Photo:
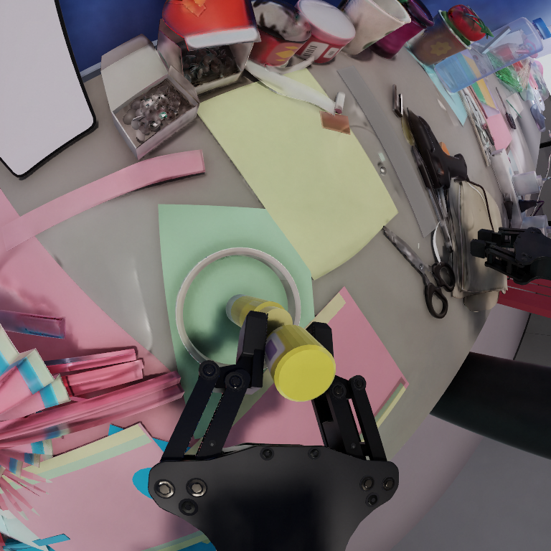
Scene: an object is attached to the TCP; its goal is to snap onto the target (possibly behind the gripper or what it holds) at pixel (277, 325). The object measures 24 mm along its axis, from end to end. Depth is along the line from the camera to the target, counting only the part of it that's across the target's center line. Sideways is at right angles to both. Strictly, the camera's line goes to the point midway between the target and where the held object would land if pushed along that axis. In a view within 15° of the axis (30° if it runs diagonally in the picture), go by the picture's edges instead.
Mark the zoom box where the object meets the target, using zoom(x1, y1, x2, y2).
zoom(220, 290, 350, 420)
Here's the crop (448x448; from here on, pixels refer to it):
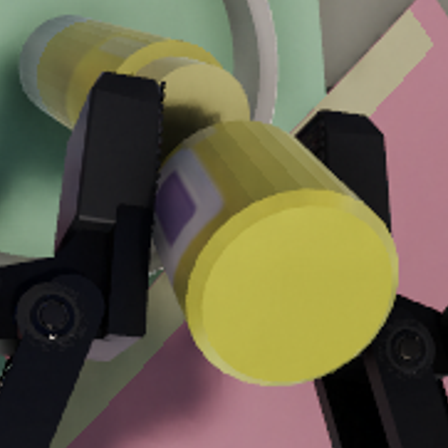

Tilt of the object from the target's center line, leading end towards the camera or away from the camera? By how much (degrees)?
7° away

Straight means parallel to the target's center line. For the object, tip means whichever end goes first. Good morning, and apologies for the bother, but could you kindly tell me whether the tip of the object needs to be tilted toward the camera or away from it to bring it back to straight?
Toward

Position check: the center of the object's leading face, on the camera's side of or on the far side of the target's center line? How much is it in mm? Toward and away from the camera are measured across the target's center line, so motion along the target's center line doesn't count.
1.4 mm to the camera's side

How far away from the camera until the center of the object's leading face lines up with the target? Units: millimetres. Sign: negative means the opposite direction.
+1.4

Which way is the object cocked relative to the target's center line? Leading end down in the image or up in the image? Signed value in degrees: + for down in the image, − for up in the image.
-10

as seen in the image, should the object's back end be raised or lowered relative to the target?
it should be raised.
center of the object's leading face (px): (235, 205)
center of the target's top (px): (197, 122)
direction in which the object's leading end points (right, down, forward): [-0.20, -0.10, 0.97]
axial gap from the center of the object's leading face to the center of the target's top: 22.2 mm
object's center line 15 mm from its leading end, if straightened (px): (300, 242)
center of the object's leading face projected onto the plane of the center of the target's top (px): (164, 165)
